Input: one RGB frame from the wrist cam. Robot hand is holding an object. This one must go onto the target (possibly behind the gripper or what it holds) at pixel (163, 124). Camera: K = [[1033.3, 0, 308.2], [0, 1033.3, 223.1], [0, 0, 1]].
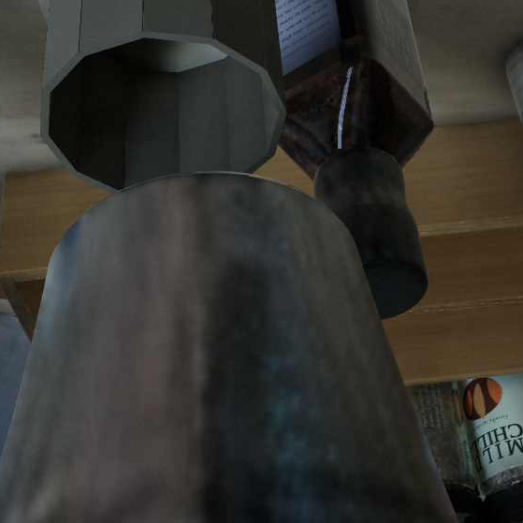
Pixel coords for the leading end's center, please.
(205, 281)
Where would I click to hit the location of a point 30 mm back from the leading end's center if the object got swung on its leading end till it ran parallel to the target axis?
(212, 460)
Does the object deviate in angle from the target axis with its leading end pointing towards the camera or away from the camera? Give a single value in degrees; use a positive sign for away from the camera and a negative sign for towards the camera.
4
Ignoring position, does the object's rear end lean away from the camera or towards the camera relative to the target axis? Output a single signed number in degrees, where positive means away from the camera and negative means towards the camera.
-4
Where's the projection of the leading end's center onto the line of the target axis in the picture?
(165, 281)
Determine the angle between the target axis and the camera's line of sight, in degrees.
47°
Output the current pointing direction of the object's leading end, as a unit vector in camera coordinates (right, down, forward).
[-0.10, -0.74, 0.67]
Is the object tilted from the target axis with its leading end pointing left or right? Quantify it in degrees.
0°
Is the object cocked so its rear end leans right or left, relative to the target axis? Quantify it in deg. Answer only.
0°
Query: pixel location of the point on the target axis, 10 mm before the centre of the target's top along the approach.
(164, 167)
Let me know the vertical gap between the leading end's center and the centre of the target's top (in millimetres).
33.2 mm
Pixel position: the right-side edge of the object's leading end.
(361, 275)
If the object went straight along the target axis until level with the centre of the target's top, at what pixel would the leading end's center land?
(199, 124)
